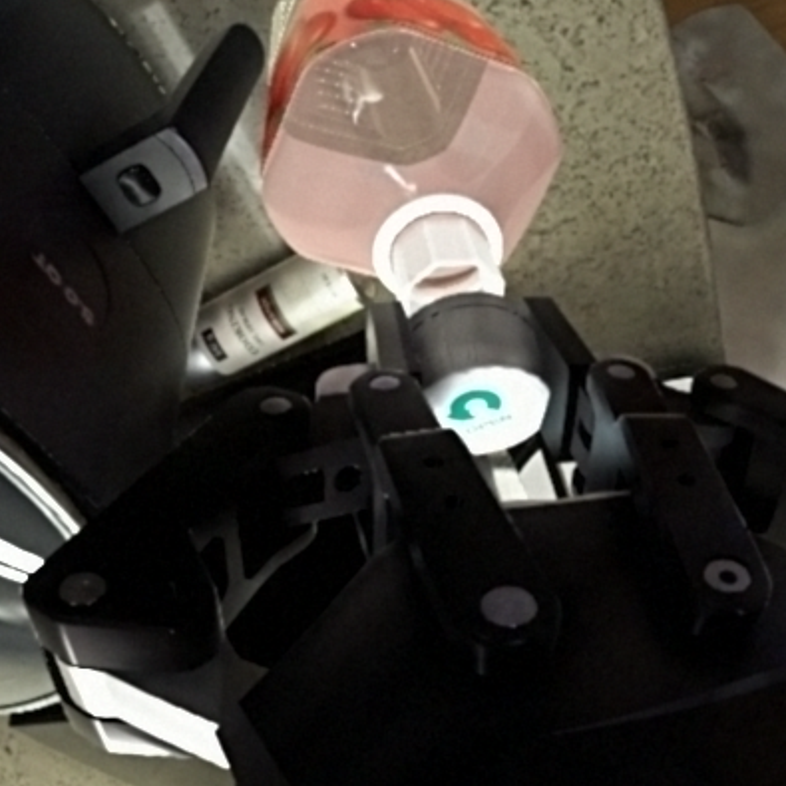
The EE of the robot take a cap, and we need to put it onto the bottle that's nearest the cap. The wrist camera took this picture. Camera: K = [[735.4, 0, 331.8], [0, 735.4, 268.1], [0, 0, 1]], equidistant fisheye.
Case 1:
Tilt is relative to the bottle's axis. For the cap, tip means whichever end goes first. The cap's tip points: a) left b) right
b

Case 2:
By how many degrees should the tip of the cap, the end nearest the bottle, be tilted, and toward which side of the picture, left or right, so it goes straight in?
4° to the left

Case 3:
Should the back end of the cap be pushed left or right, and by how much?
Right, 4°

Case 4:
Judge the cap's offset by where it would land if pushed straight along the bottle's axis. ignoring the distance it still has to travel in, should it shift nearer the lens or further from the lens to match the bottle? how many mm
nearer the lens, 4.7 mm

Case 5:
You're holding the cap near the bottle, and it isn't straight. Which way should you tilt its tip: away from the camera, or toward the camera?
away
